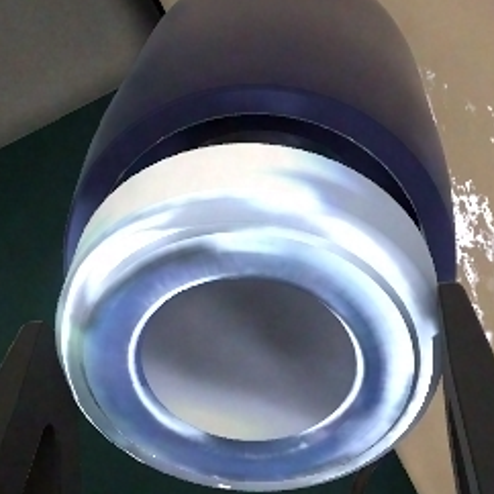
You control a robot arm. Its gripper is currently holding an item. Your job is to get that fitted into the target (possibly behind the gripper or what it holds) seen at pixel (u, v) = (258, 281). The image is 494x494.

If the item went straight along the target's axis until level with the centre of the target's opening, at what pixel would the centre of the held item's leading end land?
(259, 261)

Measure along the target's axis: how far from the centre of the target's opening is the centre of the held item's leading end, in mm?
17.7 mm

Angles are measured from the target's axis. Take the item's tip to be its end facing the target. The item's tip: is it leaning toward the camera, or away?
toward

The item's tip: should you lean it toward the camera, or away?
away

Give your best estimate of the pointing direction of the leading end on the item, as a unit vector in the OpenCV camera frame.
[0.04, -0.64, 0.77]

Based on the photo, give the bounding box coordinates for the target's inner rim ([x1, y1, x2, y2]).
[88, 113, 428, 420]

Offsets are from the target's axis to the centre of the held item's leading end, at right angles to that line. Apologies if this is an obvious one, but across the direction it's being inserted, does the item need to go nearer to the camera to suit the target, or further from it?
further

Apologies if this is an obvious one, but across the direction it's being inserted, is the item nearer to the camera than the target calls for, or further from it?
nearer

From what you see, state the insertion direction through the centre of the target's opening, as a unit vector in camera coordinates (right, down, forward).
[0.04, -0.50, 0.87]

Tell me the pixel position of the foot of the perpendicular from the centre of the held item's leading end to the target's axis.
(253, 328)

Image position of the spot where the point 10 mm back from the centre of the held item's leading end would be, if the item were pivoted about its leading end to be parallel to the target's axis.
(250, 338)

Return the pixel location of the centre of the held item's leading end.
(253, 307)
